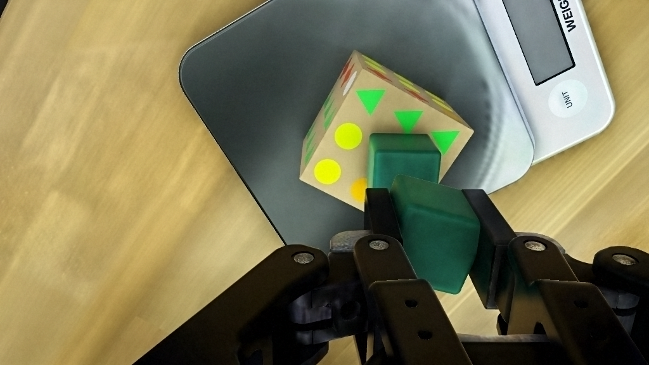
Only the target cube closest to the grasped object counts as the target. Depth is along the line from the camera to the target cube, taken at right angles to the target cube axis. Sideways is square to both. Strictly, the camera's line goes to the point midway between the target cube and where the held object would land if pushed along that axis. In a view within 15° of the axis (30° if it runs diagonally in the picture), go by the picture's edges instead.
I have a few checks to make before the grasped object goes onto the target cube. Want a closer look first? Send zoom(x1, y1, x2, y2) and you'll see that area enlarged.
zoom(290, 90, 480, 280)
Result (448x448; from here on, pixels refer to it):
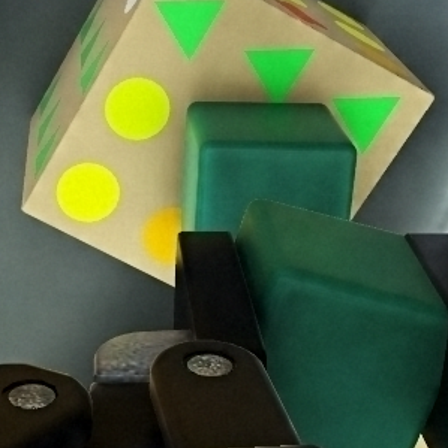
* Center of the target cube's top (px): (274, 219)
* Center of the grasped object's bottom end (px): (306, 293)
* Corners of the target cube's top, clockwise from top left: (201, 145), (359, 147), (343, 290), (193, 288)
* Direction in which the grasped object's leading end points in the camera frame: [0.01, -0.39, 0.92]
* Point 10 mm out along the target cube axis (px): (284, 244)
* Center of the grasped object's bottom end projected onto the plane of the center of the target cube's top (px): (276, 221)
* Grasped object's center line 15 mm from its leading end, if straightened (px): (326, 343)
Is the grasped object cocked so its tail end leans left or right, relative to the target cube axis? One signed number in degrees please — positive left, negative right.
1
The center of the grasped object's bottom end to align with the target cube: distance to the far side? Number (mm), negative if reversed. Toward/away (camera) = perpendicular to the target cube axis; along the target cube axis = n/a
-1
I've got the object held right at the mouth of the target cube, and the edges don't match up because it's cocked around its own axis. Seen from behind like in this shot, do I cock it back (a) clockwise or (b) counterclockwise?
b
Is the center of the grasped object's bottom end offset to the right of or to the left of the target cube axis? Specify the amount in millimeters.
0 mm
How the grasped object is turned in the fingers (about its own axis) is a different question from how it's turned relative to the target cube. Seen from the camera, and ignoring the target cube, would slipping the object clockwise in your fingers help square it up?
No
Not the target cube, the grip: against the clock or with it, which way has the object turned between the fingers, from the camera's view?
with
